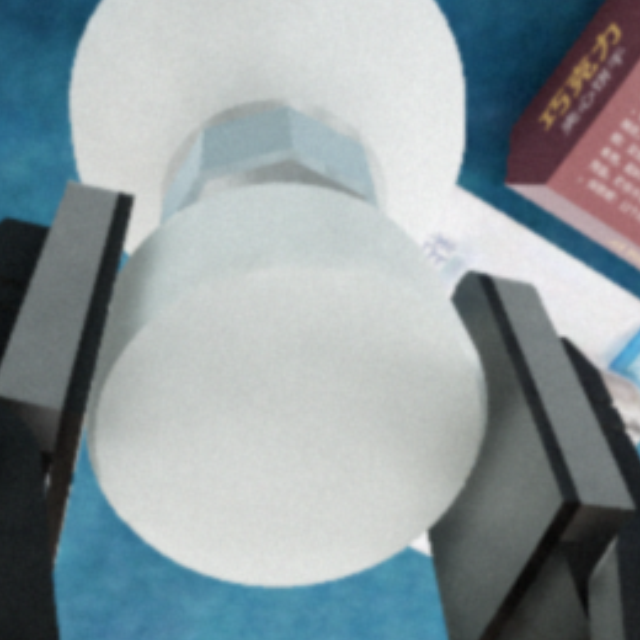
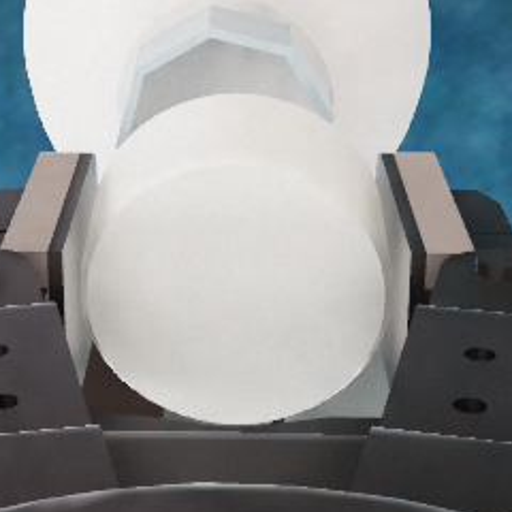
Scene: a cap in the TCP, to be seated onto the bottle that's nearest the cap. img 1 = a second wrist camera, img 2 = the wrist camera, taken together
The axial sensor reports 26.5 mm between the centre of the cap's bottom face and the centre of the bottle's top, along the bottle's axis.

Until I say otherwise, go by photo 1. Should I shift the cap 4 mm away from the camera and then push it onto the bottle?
No. Swing the cap's back end 3° left and 6° away from the camera, pivoting on its leading end. Then make that move, and guide it straight on.
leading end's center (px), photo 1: (276, 348)
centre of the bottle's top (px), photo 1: (276, 257)
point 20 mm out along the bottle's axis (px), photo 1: (280, 347)
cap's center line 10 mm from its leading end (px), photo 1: (283, 400)
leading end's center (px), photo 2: (237, 228)
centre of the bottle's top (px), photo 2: (224, 133)
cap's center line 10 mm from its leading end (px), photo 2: (235, 267)
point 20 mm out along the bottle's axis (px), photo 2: (223, 180)
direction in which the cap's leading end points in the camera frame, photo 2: [0.06, -0.46, 0.89]
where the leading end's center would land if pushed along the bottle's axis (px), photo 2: (237, 161)
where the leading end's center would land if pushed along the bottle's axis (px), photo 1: (271, 226)

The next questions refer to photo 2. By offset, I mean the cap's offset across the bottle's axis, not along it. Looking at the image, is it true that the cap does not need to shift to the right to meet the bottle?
Yes

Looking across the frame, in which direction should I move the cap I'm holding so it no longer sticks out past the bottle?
To the left.
